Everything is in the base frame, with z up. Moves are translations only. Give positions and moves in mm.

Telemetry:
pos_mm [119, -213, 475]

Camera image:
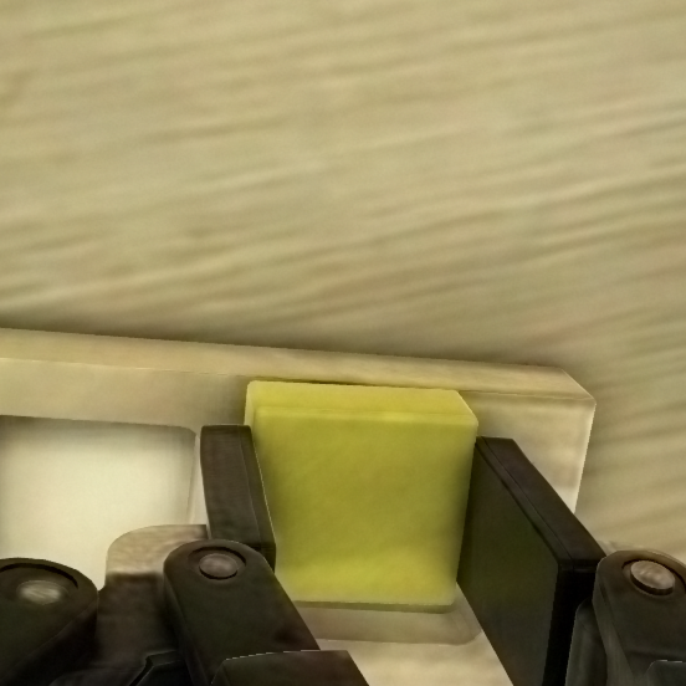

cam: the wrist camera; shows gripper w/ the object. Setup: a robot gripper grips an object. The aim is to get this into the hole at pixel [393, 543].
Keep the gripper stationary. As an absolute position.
[119, -213, 475]
